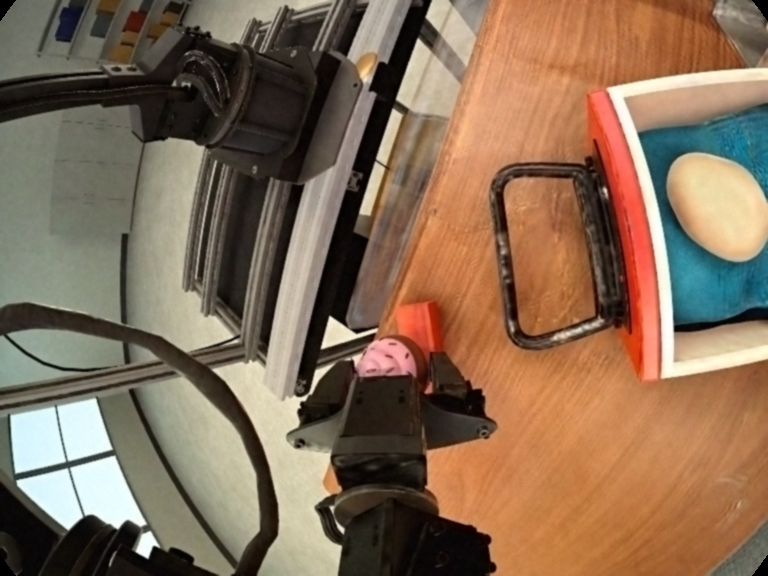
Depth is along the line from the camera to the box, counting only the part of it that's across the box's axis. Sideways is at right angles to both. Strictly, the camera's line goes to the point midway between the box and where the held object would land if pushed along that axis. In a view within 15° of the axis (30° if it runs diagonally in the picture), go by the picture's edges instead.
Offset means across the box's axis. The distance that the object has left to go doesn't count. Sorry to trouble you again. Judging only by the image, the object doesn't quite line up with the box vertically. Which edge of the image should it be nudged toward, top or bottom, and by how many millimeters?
Top, 2.3 mm

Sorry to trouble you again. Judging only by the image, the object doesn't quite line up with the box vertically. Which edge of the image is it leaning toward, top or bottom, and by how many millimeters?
Bottom, 2.3 mm

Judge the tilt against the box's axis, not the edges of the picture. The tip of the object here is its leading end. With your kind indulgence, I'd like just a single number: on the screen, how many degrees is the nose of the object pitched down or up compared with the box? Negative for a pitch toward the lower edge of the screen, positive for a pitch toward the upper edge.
-20.3°
